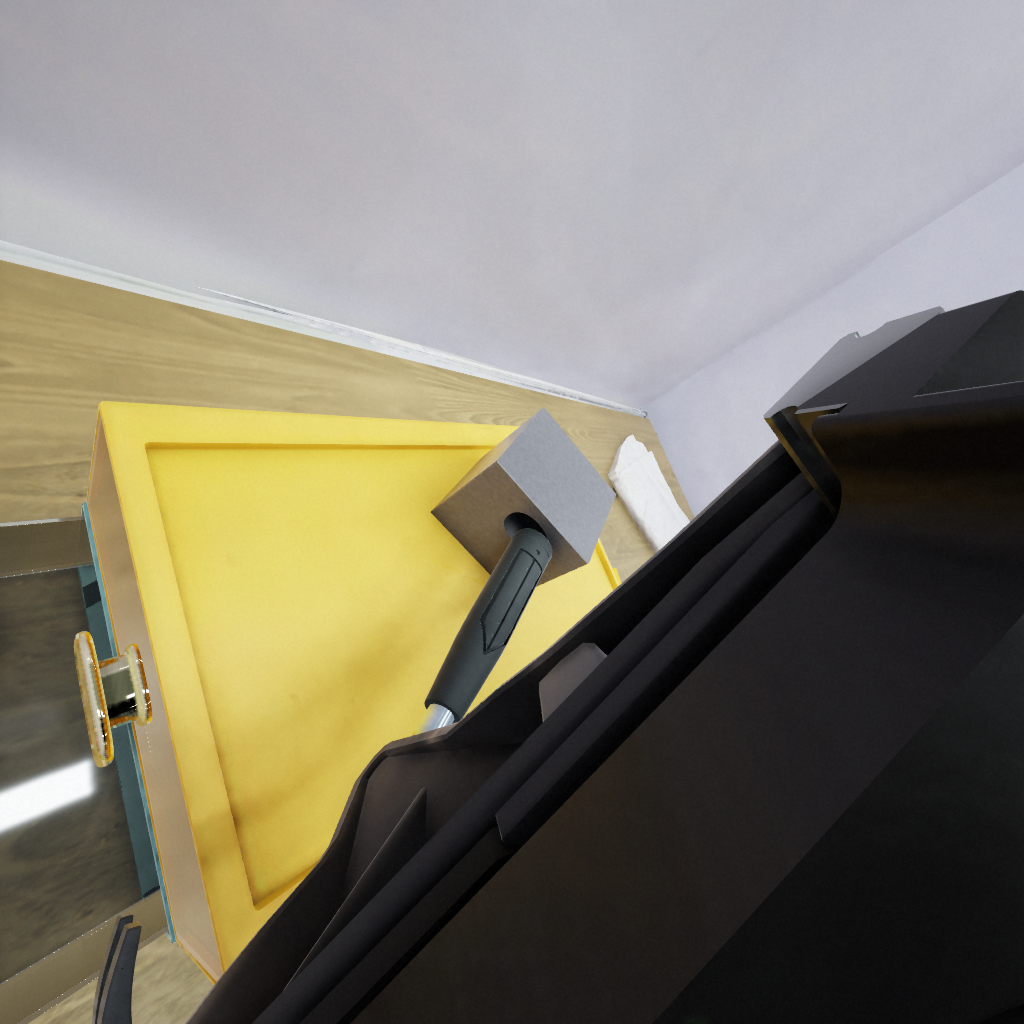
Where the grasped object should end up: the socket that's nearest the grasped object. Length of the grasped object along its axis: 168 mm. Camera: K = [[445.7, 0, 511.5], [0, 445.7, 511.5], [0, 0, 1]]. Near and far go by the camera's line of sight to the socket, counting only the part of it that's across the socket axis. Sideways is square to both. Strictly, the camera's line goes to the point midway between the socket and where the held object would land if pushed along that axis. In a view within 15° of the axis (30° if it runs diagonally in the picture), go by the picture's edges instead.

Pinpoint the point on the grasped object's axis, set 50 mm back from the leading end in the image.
[486, 629]

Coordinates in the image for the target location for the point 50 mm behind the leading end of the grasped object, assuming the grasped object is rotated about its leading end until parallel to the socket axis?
[485, 628]

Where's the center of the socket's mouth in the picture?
[525, 532]

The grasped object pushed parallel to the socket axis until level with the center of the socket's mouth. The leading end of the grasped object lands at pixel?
[535, 541]

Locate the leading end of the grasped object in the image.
[534, 542]

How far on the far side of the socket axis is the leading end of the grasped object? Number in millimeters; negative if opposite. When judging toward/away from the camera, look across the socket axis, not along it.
1.5

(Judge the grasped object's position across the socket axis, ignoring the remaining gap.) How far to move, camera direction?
1.5 mm toward the camera.
